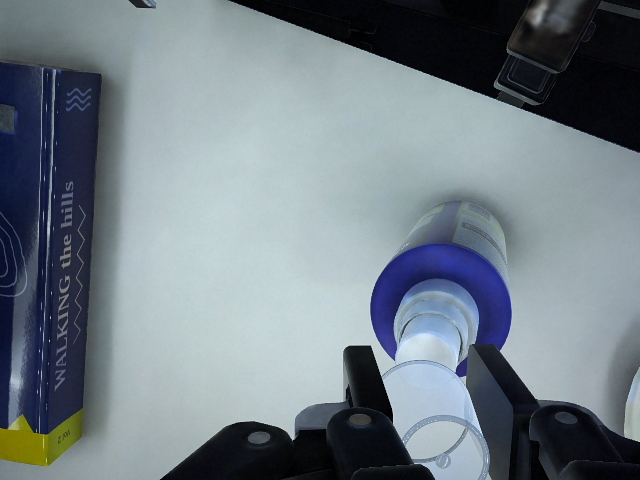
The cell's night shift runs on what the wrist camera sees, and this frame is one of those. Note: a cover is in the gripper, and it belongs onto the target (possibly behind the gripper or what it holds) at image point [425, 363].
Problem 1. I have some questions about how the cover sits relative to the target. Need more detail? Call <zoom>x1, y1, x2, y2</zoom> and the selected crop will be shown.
<zoom>310, 210, 580, 480</zoom>
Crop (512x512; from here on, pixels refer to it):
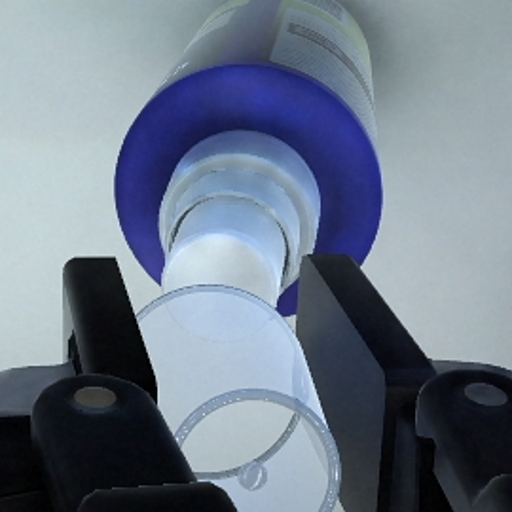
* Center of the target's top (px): [218, 290]
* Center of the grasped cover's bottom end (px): [207, 381]
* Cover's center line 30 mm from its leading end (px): [250, 471]
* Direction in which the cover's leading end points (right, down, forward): [-0.01, -0.07, 1.00]
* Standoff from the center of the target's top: 28 mm
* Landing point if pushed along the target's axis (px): [226, 303]

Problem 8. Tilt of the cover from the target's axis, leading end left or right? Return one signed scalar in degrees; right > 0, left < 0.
-13

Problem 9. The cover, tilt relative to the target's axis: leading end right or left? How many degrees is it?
Left, 13°

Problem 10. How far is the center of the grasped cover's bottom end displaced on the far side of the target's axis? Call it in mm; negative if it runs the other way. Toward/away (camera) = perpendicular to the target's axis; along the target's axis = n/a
2

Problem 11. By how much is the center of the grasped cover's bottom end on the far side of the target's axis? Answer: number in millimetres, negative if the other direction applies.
2

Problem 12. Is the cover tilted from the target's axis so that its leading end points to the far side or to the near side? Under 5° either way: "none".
Far side

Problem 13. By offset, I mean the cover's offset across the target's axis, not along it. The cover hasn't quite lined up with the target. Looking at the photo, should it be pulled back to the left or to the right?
It should be pulled back to the left.

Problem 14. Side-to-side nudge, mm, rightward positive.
-2 mm
